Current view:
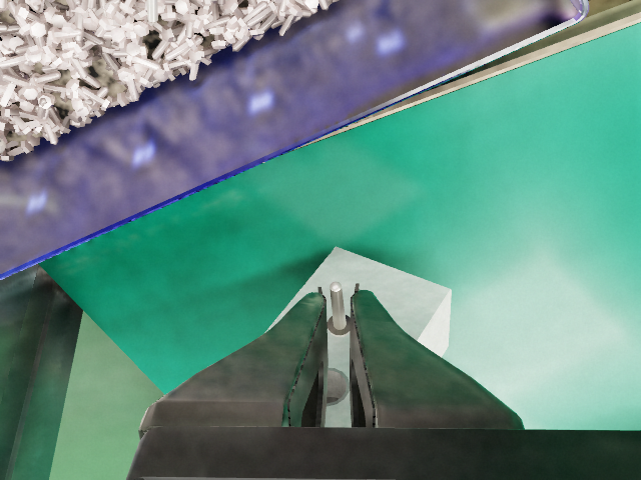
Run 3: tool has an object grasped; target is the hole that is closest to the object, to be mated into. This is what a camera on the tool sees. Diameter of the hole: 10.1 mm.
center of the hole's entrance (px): (326, 386)
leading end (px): (340, 328)
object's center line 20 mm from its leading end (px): (335, 283)
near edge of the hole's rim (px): (328, 403)
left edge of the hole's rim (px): (306, 388)
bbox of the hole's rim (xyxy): [307, 370, 346, 403]
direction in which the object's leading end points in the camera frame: [0.07, 0.59, 0.81]
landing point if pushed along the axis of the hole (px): (345, 384)
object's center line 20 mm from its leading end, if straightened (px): (334, 270)
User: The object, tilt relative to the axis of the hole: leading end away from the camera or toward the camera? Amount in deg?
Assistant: away, 10 degrees
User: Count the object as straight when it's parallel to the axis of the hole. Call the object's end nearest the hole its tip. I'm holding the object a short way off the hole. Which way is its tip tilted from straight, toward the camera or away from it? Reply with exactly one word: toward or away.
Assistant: away
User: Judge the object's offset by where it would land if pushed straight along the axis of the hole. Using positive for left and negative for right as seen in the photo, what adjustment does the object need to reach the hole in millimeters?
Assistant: +5 mm
